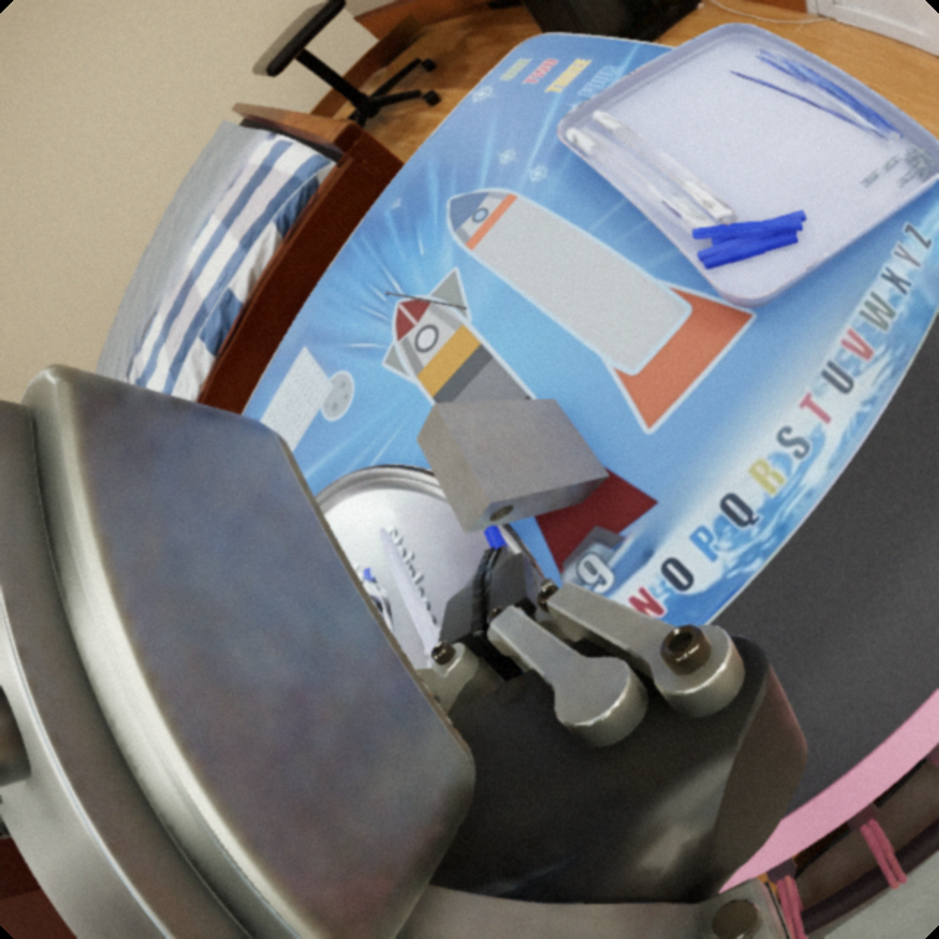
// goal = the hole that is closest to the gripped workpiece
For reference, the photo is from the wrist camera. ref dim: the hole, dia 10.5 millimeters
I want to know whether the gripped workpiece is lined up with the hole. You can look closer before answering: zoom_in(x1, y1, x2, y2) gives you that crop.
zoom_in(410, 440, 560, 590)
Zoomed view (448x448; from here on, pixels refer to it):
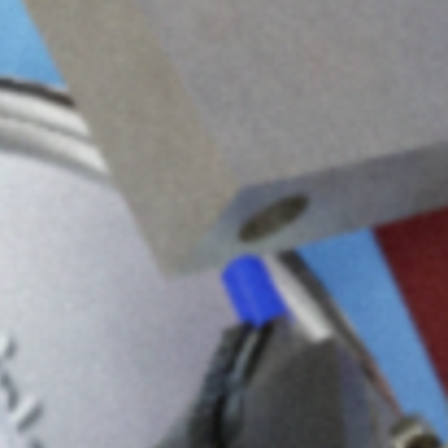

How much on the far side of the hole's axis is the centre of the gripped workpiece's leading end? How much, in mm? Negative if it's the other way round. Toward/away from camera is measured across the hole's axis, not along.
-2.3

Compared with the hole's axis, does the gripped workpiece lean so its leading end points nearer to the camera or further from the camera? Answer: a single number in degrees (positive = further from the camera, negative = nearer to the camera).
6

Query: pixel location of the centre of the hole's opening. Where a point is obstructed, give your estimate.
(273, 218)

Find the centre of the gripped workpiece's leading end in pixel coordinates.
(238, 263)

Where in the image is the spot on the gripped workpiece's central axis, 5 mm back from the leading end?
(254, 296)

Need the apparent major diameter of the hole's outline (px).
82

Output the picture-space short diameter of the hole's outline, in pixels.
27

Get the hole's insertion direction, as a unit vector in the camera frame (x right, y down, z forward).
[-0.44, -0.78, 0.44]

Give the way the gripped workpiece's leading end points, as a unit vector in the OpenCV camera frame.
[-0.38, -0.75, 0.53]

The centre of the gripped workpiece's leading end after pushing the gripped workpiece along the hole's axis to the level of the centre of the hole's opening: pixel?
(225, 239)
